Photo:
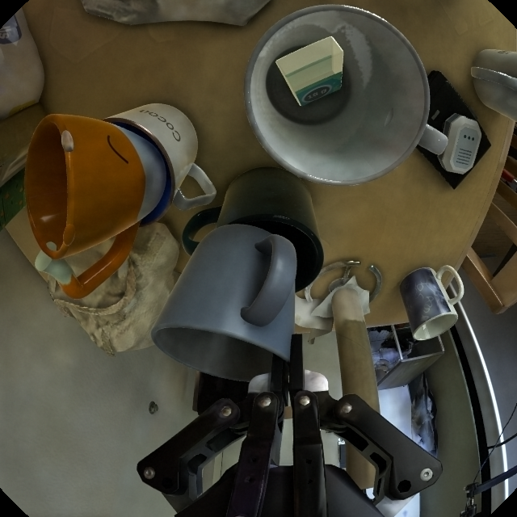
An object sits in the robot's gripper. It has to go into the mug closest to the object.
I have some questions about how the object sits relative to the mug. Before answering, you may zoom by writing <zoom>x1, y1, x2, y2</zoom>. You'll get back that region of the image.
<zoom>80, 110, 370, 400</zoom>
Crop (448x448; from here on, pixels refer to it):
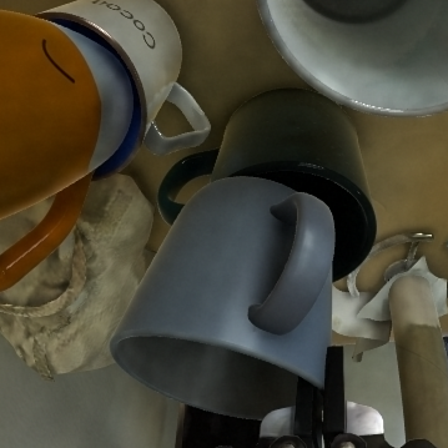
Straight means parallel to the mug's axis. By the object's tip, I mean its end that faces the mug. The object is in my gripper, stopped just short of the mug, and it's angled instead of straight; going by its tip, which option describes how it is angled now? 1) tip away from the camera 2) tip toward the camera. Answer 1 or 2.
2
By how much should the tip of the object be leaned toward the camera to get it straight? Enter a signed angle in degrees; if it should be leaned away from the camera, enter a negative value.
-2.1°
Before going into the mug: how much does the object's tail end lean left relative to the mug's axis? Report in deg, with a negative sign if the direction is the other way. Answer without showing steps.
+6.2
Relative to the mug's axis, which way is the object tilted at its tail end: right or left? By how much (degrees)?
Left, 6.2°
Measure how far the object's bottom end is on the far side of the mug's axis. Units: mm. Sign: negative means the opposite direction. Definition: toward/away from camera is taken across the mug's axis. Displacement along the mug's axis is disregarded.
-6.5
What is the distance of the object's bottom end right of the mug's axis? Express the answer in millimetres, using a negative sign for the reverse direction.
-17.0
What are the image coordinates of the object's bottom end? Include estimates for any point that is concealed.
[255, 233]
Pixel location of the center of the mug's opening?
[287, 239]
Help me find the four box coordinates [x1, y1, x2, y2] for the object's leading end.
[185, 175, 329, 278]
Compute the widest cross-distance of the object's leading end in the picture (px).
147 px
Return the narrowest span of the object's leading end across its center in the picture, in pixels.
99 px
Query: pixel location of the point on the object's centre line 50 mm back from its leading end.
[233, 316]
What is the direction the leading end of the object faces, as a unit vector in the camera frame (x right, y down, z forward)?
[0.16, -0.71, 0.68]
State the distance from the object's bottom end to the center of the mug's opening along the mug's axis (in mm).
4.3 mm
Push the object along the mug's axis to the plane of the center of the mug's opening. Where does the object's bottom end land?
[256, 228]
